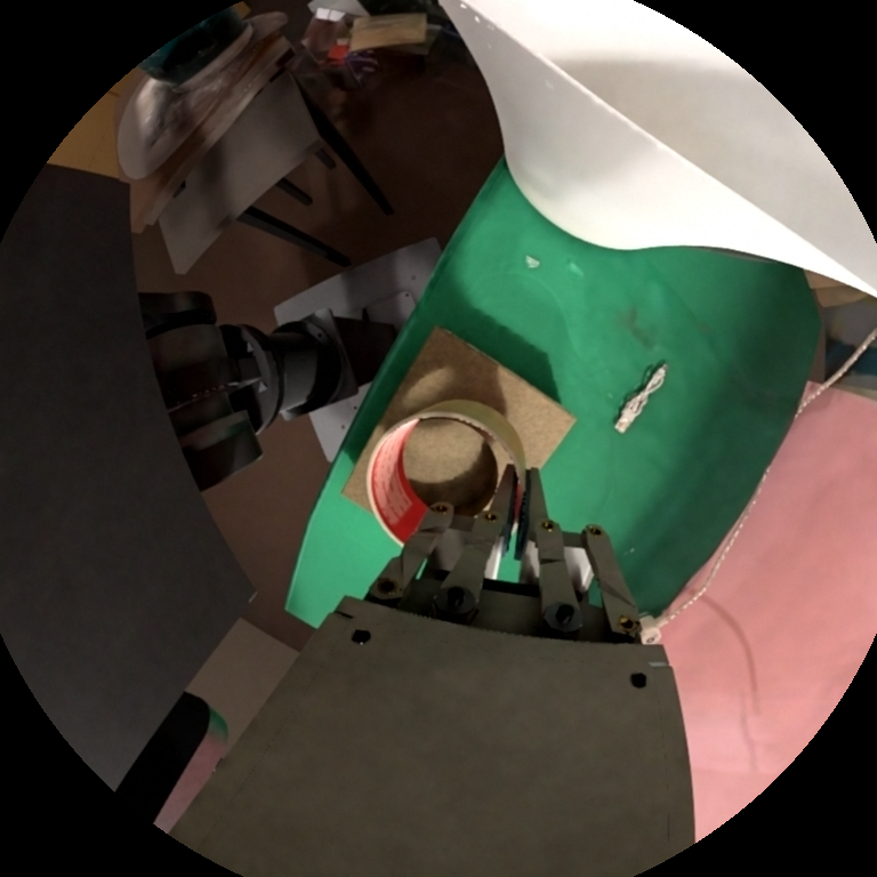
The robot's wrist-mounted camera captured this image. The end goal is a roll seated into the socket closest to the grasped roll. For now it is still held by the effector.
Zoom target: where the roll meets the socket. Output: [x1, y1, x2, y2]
[350, 310, 630, 590]
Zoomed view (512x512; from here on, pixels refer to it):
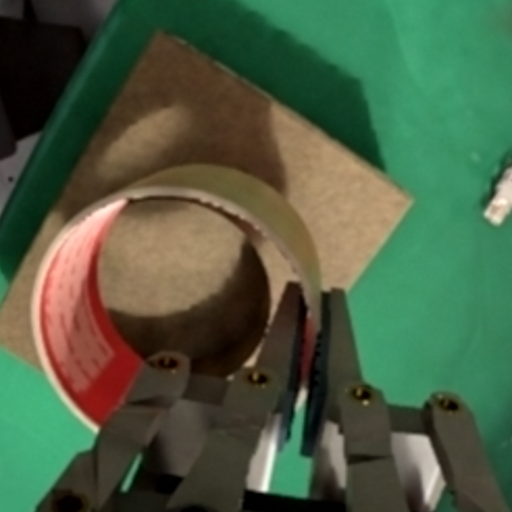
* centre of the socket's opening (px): (164, 303)
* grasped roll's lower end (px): (202, 282)
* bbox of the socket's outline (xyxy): [61, 200, 271, 393]
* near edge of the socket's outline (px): (185, 201)
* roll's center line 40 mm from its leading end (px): (175, 324)
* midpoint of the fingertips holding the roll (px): (310, 319)
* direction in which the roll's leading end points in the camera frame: [0.25, -0.22, 0.94]
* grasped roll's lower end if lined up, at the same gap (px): (157, 330)
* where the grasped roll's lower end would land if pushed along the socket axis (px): (205, 259)
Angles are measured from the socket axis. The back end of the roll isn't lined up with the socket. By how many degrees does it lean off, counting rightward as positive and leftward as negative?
-9°
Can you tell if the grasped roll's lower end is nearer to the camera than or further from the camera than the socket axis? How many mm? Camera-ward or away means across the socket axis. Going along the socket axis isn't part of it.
nearer, 21 mm
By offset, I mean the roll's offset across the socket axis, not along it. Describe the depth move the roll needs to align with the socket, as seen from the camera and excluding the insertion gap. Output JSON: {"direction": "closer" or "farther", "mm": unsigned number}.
{"direction": "farther", "mm": 21}
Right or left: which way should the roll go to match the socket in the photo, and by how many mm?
Left, 12 mm
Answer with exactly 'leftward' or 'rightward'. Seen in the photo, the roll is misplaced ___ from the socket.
rightward
